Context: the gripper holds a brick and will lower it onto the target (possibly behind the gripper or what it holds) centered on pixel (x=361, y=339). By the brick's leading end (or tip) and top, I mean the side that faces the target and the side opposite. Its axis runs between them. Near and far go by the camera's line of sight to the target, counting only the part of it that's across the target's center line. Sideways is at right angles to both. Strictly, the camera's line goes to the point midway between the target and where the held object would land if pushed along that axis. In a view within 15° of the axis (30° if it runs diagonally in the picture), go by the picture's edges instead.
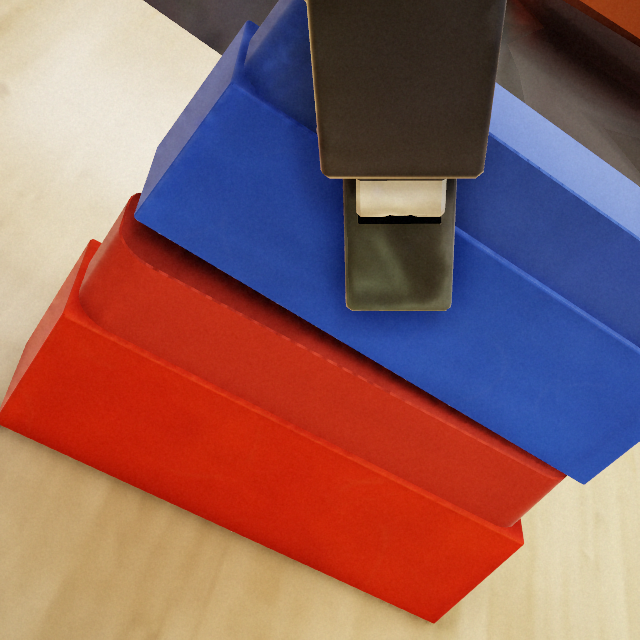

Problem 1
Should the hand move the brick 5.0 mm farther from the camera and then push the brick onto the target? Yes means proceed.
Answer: No. That move goes the wrong way. Swing the brick's top 3.0 deg left, pivoting on its leading end. Shift the brick 5.0 mm closer to the camera. Then slide it straight on.

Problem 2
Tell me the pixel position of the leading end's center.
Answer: (377, 321)

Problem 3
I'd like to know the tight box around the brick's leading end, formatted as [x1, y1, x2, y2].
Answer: [132, 145, 585, 486]

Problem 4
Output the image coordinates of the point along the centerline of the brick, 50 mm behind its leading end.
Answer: (521, 172)

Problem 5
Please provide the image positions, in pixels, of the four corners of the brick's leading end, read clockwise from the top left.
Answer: (157, 145), (568, 401), (585, 486), (132, 218)

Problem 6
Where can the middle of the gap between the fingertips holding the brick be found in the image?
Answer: (397, 247)

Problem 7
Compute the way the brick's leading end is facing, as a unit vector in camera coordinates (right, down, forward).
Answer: [-0.58, 0.63, 0.52]

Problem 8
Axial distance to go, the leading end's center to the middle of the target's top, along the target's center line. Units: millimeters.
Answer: 3.7 mm

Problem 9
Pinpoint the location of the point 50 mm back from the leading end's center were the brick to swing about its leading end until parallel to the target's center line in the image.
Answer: (512, 164)

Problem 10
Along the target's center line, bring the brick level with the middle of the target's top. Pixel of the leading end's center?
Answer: (368, 331)

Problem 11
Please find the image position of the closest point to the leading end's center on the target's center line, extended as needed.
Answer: (370, 328)

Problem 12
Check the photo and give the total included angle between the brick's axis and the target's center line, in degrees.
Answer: 3.0 deg
